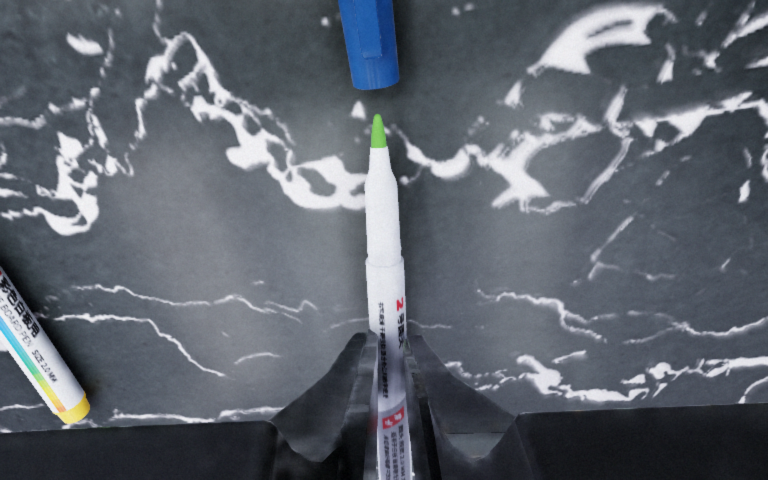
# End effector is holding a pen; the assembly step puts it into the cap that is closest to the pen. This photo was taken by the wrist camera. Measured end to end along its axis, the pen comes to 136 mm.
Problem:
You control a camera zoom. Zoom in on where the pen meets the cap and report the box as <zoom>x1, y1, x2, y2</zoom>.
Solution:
<zoom>280, 40, 480, 240</zoom>
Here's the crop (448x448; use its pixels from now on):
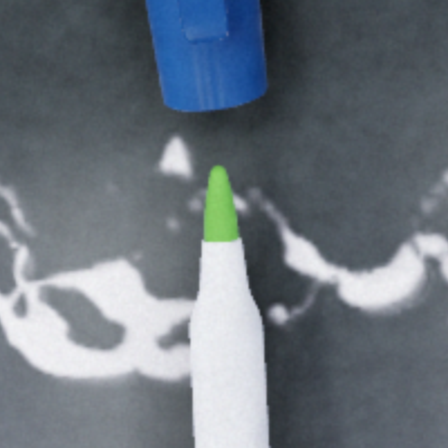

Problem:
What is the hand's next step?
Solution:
Swing the pen's back end 5° right and 10° away from the camera, pivoting on its leading end. Shift the pen 3.5 mm away from the camera. Then slide it straight in.

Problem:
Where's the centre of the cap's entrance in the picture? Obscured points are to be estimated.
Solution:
(215, 95)

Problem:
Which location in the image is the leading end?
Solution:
(217, 165)

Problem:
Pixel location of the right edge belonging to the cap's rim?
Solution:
(260, 88)

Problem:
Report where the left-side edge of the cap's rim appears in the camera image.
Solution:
(170, 101)

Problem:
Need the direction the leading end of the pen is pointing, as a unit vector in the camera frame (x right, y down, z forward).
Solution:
[-0.05, -0.92, -0.38]

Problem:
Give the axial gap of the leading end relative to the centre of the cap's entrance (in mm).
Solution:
6.2

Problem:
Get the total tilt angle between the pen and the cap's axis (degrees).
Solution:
11
